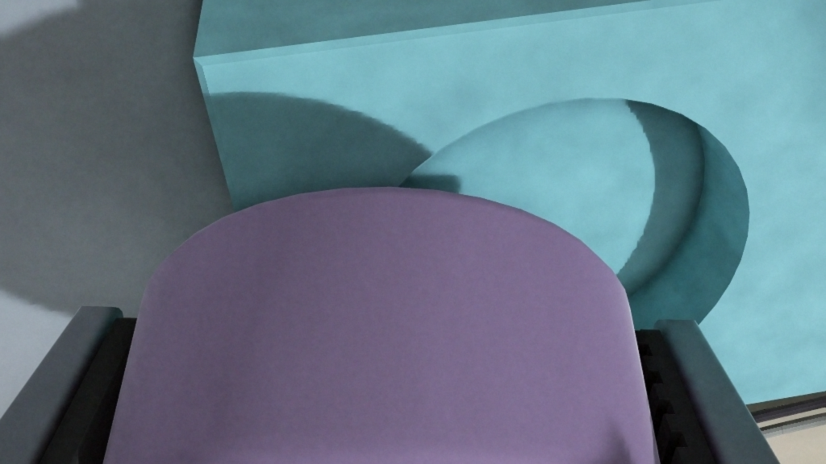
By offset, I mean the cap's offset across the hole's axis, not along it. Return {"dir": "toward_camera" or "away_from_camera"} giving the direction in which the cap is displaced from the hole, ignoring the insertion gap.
{"dir": "toward_camera"}
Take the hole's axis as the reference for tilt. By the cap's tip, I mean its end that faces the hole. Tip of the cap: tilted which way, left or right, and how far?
12.3° to the right
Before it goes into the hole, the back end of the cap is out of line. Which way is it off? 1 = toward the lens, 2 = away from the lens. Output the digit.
2
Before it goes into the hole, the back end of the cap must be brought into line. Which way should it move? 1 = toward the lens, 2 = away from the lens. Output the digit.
1
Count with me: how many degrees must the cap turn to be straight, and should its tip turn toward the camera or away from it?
13.8 degrees, away from the camera.
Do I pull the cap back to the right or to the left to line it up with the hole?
right
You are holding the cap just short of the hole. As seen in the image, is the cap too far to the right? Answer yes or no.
No
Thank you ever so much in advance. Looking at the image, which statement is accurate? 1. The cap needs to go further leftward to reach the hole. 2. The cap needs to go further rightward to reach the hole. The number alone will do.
2
